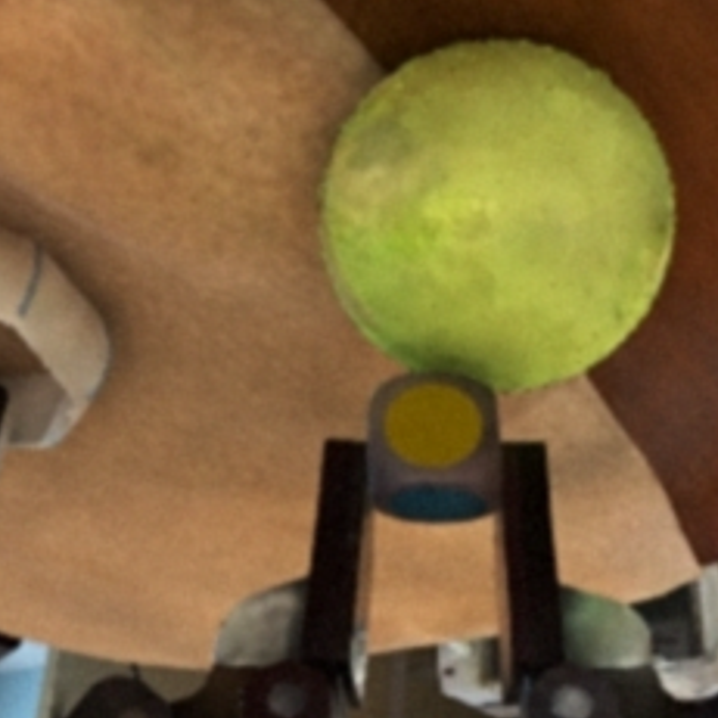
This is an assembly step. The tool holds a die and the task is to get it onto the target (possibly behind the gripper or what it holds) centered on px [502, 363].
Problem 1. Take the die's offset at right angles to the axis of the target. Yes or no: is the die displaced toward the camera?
No
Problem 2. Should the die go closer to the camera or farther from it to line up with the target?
Closer
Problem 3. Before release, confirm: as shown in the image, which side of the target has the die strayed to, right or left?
Left
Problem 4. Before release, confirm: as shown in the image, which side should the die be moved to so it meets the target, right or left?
Right
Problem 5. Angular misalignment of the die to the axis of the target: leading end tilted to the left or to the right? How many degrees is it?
0 deg
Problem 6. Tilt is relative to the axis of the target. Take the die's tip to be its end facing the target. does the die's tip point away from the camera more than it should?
no
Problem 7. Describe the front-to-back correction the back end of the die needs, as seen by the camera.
Leaning toward the camera
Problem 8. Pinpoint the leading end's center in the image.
[434, 397]
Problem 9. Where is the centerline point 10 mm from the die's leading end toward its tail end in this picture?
[434, 452]
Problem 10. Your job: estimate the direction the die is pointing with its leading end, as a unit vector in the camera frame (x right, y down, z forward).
[0.00, -0.73, 0.69]
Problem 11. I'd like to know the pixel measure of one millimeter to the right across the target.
6.2
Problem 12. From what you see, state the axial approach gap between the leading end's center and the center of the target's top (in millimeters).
3
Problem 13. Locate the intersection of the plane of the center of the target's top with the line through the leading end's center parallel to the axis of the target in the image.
[435, 382]
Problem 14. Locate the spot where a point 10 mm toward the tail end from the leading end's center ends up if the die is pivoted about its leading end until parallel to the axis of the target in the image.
[434, 450]
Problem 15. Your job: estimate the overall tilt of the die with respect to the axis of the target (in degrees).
3
